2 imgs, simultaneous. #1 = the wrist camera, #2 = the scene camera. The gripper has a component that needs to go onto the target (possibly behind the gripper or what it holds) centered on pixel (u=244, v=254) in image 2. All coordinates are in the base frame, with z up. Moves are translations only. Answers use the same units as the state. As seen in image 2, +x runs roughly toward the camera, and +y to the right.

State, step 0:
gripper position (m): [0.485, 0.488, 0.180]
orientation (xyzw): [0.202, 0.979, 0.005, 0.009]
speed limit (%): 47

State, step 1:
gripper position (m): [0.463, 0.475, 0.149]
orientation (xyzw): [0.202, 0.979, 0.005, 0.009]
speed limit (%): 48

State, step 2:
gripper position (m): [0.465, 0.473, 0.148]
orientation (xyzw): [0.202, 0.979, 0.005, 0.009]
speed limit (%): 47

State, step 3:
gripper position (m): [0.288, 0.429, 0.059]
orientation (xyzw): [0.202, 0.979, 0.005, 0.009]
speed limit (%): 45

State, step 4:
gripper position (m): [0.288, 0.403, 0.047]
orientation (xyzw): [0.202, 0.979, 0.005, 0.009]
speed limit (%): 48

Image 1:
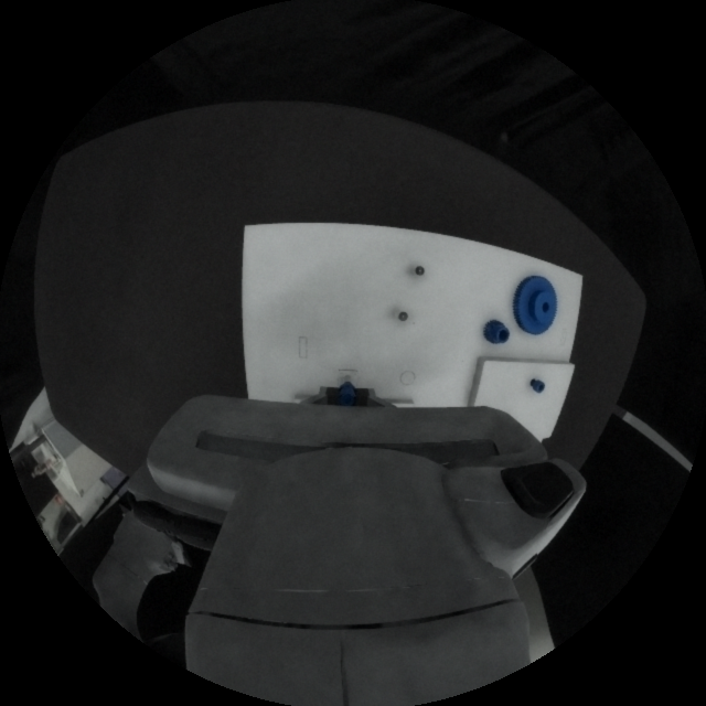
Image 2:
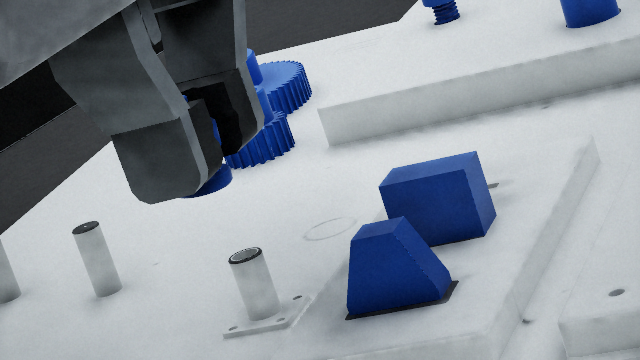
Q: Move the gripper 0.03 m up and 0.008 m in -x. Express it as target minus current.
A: [-0.008, 0.000, 0.030]

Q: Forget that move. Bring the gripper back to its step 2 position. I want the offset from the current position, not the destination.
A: [0.177, 0.070, 0.101]

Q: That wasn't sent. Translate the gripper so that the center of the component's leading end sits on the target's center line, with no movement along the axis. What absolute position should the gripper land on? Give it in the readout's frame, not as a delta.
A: [0.289, 0.407, 0.047]

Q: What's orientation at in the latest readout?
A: [0.202, 0.979, 0.005, 0.009]
